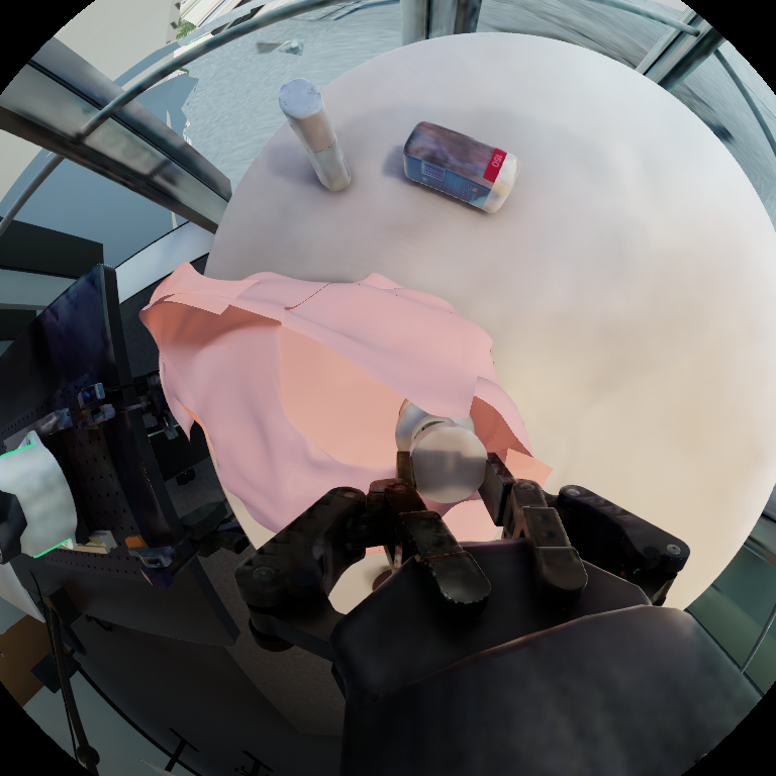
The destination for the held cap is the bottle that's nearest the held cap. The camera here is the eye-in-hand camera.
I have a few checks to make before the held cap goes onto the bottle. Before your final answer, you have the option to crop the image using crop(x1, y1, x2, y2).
crop(380, 350, 520, 490)
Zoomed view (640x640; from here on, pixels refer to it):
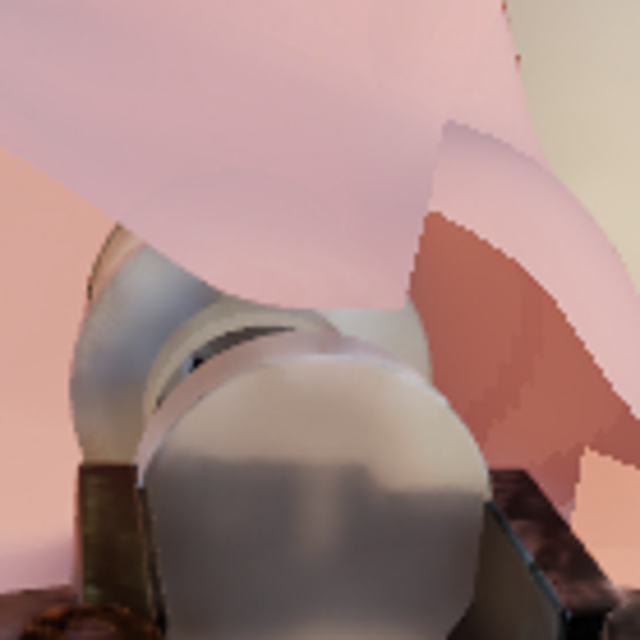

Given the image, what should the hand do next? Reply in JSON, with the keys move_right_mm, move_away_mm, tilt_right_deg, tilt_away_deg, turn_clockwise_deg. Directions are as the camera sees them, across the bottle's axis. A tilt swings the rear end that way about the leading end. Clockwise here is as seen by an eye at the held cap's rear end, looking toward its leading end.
{"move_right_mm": -1.8, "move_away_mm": 1.7, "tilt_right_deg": -1, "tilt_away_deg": 0, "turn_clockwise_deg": 0}

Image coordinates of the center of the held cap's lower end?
[301, 499]

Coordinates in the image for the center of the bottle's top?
[264, 436]

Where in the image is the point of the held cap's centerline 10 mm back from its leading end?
[312, 528]

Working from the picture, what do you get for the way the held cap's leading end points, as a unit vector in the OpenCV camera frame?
[0.05, -0.11, 0.99]

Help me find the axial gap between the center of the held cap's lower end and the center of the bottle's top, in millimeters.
34.4 mm

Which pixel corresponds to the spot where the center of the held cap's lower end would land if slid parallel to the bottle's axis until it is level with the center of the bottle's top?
[273, 420]
